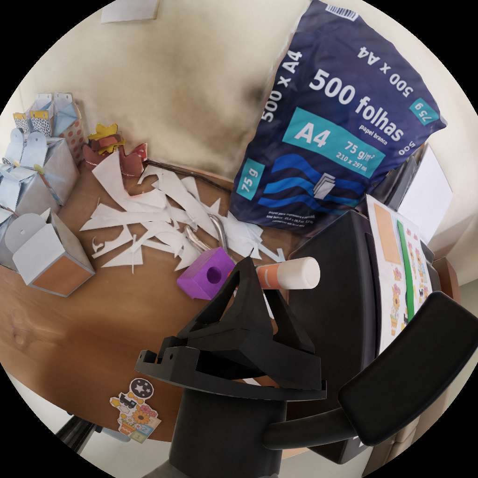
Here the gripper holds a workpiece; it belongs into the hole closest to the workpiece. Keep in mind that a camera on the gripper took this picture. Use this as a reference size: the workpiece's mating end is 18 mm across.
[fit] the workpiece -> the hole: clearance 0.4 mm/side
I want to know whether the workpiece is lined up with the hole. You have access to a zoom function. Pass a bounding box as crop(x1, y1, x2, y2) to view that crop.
crop(170, 210, 290, 330)
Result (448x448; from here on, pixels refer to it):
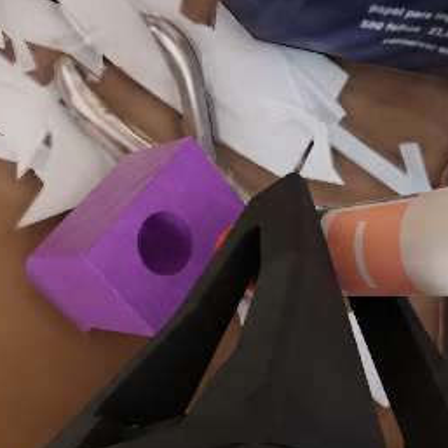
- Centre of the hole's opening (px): (165, 243)
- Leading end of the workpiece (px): (242, 257)
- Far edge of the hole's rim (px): (192, 242)
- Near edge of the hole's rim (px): (137, 244)
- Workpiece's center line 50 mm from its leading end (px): (388, 247)
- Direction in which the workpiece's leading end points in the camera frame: [-0.55, 0.21, 0.81]
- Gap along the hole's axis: 37.5 mm
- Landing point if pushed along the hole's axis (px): (159, 260)

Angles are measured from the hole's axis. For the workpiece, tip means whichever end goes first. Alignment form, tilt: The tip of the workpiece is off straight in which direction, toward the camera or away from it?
The tip is off straight by 7° away from the camera.

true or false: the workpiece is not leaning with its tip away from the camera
false

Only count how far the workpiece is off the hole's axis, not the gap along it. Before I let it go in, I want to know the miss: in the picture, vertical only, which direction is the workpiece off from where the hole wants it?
Down

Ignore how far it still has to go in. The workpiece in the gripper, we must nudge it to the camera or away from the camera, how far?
Away from the camera, 2.5 mm.
